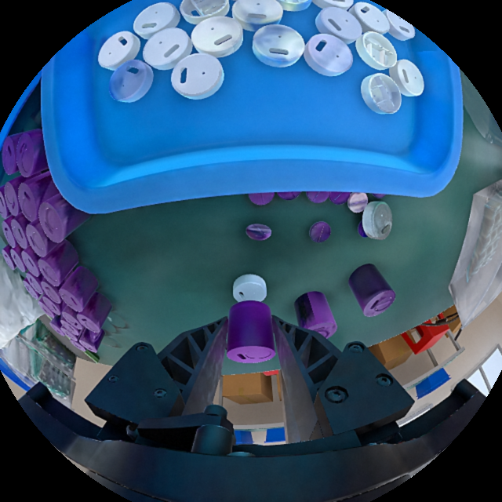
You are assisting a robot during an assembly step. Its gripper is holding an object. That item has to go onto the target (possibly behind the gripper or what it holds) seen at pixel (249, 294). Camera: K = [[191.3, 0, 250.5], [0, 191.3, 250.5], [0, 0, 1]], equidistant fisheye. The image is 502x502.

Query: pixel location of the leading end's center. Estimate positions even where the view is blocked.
(249, 312)
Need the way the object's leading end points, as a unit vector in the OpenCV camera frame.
[-0.03, -0.61, 0.79]
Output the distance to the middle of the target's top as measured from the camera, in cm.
13.0 cm
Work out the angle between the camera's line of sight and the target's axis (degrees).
46.5°
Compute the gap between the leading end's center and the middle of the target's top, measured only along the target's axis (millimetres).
11.8 mm
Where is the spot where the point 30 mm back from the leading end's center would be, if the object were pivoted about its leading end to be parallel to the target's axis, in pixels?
(251, 354)
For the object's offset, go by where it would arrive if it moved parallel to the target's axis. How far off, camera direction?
5.1 mm too far from the camera.
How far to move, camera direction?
5.1 mm toward the camera.
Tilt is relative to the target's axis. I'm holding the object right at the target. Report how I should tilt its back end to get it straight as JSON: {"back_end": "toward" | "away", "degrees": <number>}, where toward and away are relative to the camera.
{"back_end": "toward", "degrees": 3.9}
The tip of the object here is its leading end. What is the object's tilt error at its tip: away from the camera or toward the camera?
The tip is off by 3.9° toward the camera.
